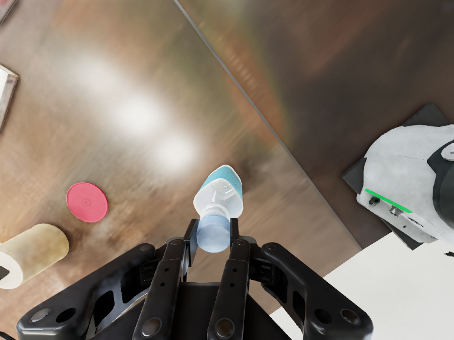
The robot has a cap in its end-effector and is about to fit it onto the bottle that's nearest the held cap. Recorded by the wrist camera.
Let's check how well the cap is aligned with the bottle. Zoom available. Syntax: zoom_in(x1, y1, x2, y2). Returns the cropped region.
zoom_in(170, 180, 270, 280)
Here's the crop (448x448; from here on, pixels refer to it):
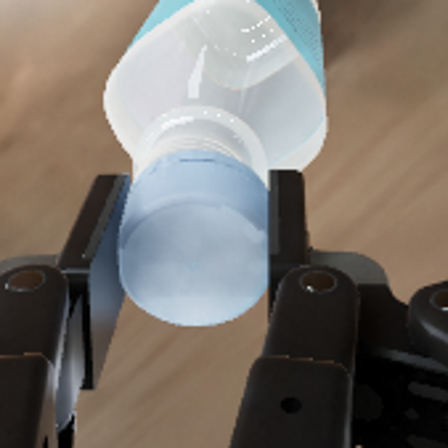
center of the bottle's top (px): [189, 206]
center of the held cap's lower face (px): [199, 213]
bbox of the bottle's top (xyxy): [129, 149, 250, 260]
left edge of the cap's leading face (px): [126, 198]
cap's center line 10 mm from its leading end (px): [196, 245]
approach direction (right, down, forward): [0.06, -0.22, 0.97]
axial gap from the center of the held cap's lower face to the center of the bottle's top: 7 mm
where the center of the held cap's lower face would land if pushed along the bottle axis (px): [204, 194]
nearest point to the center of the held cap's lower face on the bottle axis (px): [184, 225]
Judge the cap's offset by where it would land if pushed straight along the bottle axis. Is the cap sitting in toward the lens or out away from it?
in
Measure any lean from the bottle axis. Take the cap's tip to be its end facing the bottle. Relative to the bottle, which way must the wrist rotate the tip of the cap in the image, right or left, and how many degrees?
Right, 5 degrees
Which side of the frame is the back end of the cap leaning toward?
Right
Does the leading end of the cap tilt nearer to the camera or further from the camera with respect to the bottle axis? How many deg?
nearer, 4°
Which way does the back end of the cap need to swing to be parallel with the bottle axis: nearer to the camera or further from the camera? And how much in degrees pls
nearer, 4°
